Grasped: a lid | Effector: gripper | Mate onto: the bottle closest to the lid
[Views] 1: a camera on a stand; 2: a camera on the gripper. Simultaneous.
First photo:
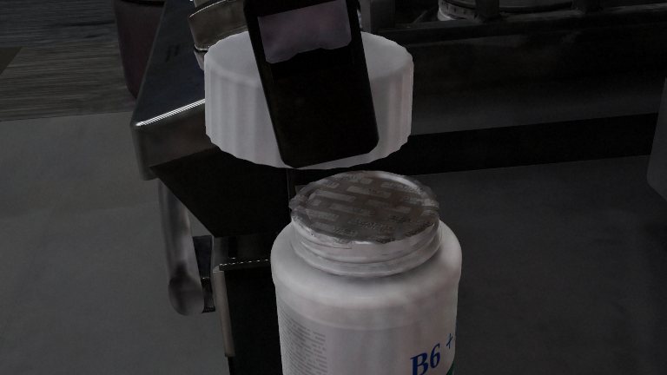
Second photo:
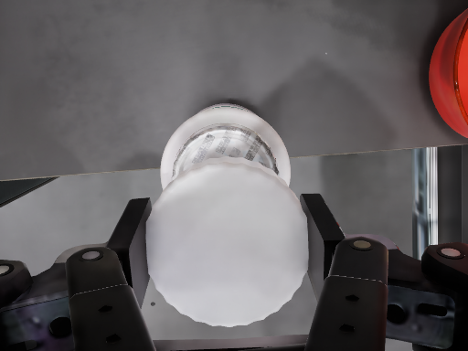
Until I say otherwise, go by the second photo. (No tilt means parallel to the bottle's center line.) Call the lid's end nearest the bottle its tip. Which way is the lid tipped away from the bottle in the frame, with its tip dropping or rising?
dropping
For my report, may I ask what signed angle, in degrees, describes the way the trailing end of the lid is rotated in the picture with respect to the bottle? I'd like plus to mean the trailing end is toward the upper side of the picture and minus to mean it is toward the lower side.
+3°
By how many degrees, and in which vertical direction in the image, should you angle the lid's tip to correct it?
3° up
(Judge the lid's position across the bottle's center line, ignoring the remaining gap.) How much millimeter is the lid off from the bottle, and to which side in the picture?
0.9 mm to the right
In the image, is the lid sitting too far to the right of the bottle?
Yes
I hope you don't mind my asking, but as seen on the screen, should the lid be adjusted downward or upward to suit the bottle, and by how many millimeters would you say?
Upward, 13.9 mm
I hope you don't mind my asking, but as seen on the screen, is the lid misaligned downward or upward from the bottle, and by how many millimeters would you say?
Downward, 13.9 mm
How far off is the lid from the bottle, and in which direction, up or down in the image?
13.9 mm down
